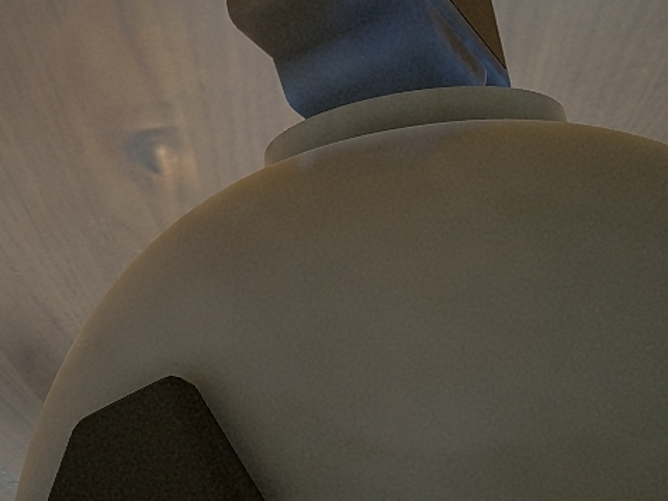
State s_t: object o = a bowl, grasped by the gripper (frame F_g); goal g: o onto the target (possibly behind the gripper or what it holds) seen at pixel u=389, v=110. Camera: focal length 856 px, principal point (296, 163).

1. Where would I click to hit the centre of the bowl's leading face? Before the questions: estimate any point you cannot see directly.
(412, 142)
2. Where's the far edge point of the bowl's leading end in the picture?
(417, 179)
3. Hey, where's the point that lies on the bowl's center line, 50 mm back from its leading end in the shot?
(453, 423)
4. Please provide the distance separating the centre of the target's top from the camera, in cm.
16.5 cm
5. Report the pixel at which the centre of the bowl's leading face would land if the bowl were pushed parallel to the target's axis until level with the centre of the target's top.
(406, 106)
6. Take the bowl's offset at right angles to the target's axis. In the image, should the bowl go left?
Yes
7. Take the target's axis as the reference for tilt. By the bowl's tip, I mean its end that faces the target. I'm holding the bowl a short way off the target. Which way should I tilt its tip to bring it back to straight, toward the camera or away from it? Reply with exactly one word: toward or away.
away
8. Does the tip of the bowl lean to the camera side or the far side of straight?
It leans to the camera side, by 15°.
